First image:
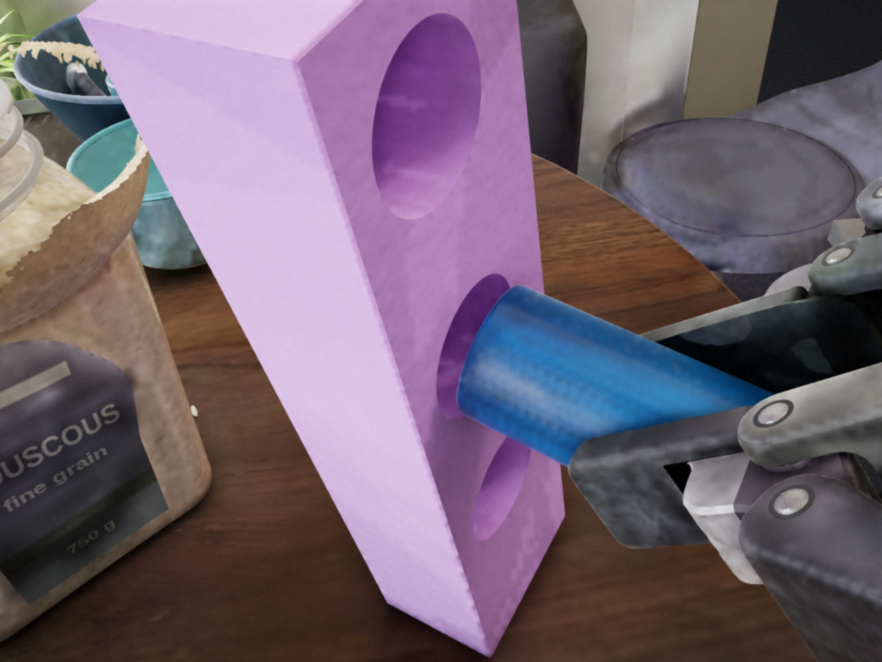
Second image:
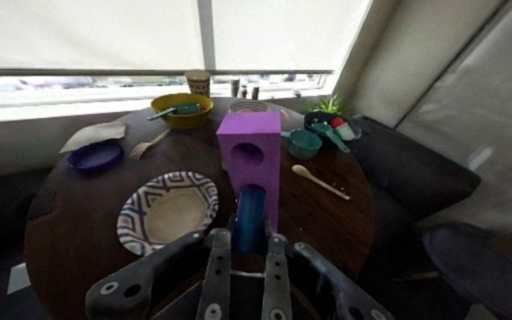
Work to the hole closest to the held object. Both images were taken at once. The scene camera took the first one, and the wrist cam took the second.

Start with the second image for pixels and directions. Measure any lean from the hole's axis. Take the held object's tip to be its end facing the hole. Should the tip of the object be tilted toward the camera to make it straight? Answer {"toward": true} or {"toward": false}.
{"toward": false}

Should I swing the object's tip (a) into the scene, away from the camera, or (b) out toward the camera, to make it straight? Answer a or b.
a
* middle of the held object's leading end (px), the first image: [490, 348]
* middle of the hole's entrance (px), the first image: [476, 346]
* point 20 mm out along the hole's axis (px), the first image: [565, 378]
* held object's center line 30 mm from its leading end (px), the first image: [626, 412]
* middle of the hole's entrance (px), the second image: [252, 192]
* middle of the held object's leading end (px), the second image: [252, 194]
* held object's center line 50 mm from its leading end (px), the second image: [247, 241]
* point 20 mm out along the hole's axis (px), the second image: [250, 207]
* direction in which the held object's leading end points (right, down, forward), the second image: [0.10, -0.78, 0.62]
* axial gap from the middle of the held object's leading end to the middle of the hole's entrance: 3 mm
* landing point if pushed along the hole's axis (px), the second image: [253, 191]
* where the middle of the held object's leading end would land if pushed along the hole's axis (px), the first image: [477, 343]

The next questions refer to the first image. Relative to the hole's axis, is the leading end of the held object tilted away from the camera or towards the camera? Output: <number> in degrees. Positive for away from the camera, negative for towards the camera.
-7

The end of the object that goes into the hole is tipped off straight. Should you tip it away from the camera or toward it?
away
